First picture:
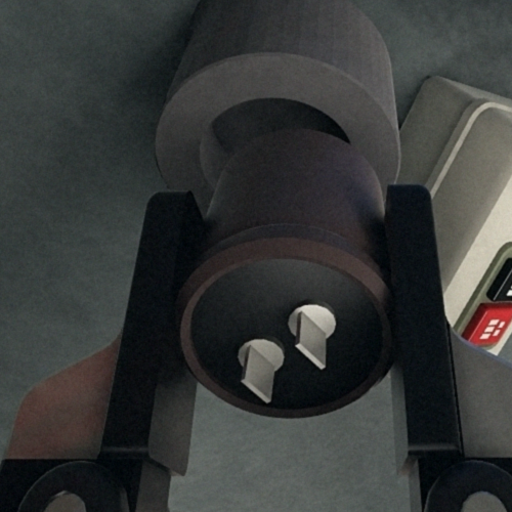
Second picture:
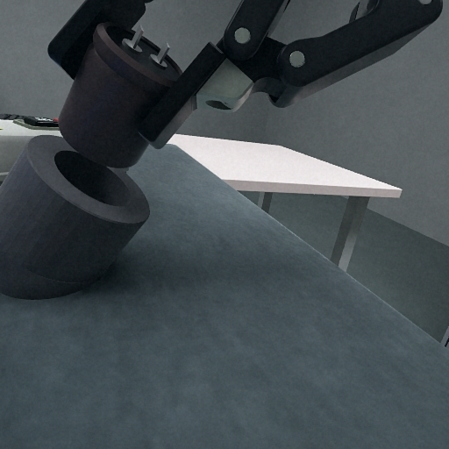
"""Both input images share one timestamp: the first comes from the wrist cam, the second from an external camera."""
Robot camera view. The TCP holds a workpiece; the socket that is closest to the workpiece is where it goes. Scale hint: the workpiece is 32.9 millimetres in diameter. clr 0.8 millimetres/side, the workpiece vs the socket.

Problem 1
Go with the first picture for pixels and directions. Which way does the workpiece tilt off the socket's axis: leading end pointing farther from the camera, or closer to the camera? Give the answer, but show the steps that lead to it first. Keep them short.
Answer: Leading end at [299, 201]
30 mm back along its center line: [290, 299]
If it were straight, that would be at [288, 330]
The difference has a component of 26.2 px closer to the camera
At about 3.91 px/mm, that's 26.2 / 3.91 = 6.7 mm
Its back end leans asin(6.7 / 30) = 13° that way, so its leading end points farther from the camera
=> Farther

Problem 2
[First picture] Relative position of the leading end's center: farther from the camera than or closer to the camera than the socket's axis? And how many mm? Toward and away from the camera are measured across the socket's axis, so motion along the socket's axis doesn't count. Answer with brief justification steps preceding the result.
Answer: The first picture: leading end at [299, 201], socket at [277, 162]
The second picture: leading end at [100, 140], socket at [95, 178]
Let g be the gap along the axis, d the offset away from the first picture's camera, and s the offset to the right in the first picture
s ≈ 5.6 mm
In the first picture it looks 7.1 mm out along the axis: 0.64 g + 0.76 d - 0.02 s = 7.1
In the second picture it looks 13.7 mm out along the axis: 0.91 g + 0.37 d + 0.18 s = 13.7
Solving: g = 15.3 mm, d = -3.4 mm
=> 3.4 mm closer

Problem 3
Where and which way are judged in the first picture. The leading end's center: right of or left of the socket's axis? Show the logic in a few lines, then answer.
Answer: Leading end at [299, 201], socket at [277, 162]
Gap along the axis ≈ 15.3 mm
Pushed straight in, it lands at [303, 153]
Its miss has a component of 25.5 px right
Scale that way ≈ 4.53 px/mm
Offset = 25.5 / 4.53 = 5.6 mm
=> Right
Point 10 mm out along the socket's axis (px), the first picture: [272, 192]
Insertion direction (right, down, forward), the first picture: [0.03, -0.61, 0.79]
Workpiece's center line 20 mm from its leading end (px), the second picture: [122, 98]
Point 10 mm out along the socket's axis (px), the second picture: [108, 159]
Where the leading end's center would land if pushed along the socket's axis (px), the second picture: [80, 169]

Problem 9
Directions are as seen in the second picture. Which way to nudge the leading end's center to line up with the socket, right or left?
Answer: Right
